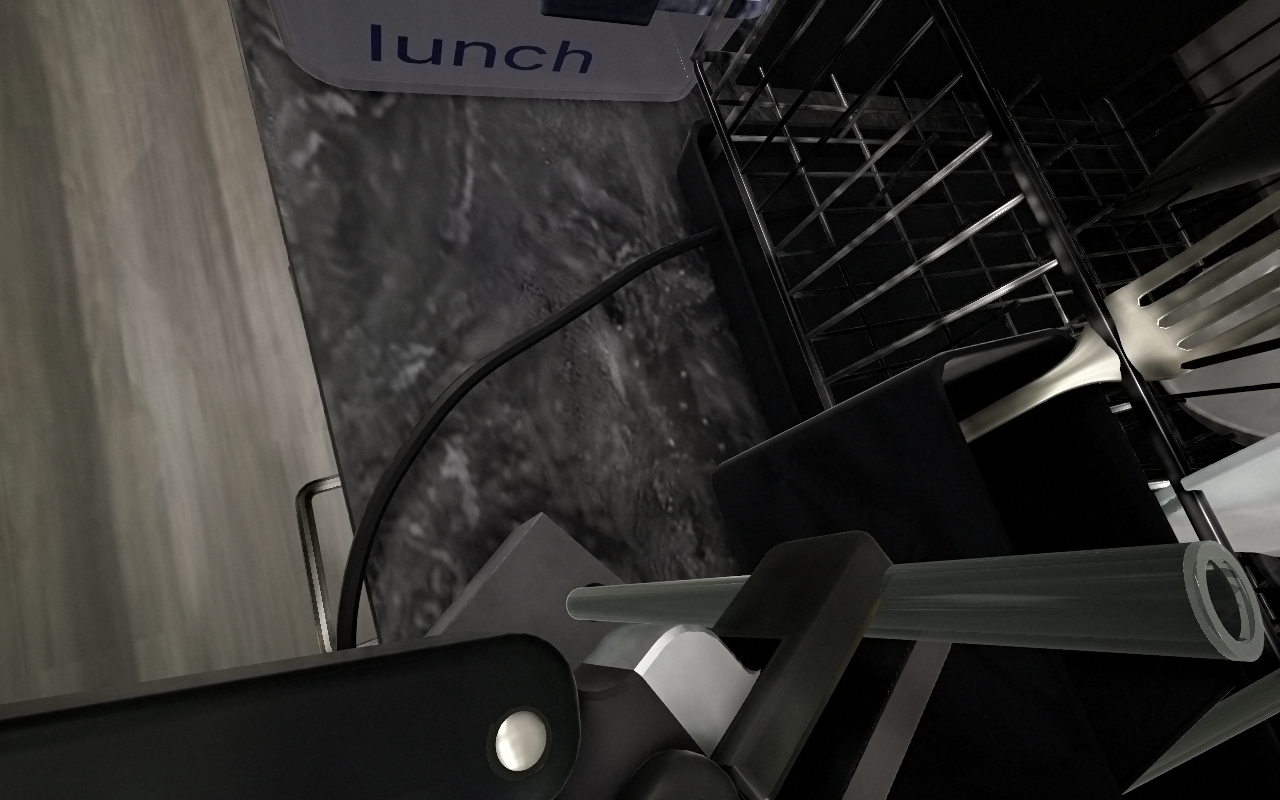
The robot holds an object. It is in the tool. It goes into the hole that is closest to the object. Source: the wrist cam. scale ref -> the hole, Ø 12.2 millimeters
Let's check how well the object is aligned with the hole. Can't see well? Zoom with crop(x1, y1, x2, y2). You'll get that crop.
crop(510, 550, 630, 670)
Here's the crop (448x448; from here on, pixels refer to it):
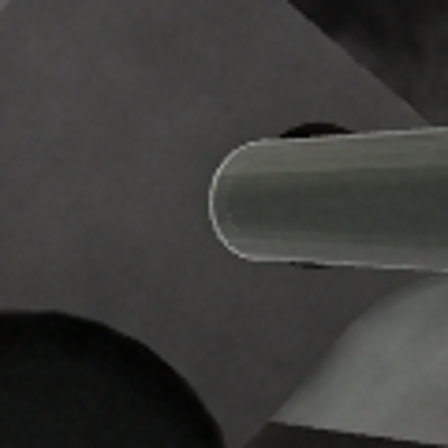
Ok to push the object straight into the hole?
No. Swing the object's tail end 4 degrees to the near side, pivoting on its leading end. Shift the object 5.6 mm to the far side. Then push it straight in.
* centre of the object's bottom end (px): (263, 199)
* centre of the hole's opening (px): (317, 194)
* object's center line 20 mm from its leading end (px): (351, 199)
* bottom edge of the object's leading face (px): (261, 260)
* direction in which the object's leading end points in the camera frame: [-0.44, 0.31, 0.85]
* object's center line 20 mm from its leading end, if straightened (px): (334, 199)
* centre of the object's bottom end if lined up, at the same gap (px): (325, 194)
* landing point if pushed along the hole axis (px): (256, 199)
